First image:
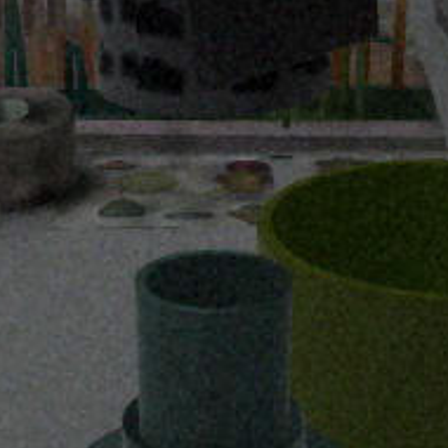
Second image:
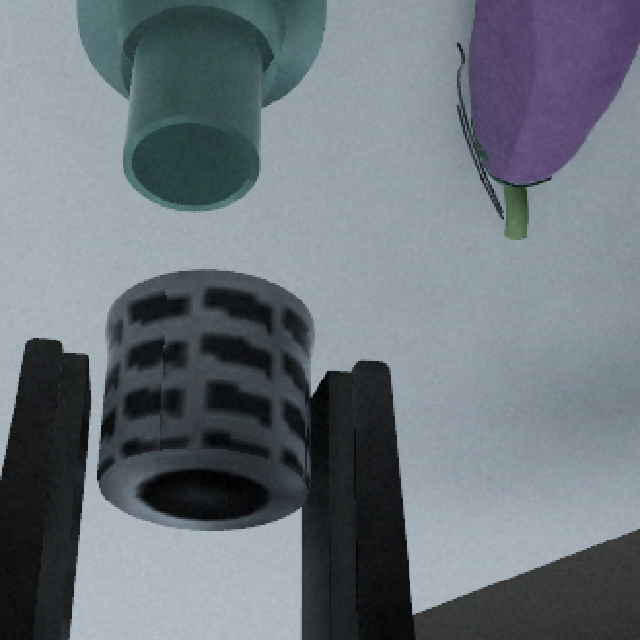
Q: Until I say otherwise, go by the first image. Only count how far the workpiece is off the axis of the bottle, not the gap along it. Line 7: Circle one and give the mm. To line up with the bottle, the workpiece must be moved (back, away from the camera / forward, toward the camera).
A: Back, away from the camera, 4.2 mm
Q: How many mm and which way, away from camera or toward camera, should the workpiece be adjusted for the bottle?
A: 4.2 mm away from the camera.
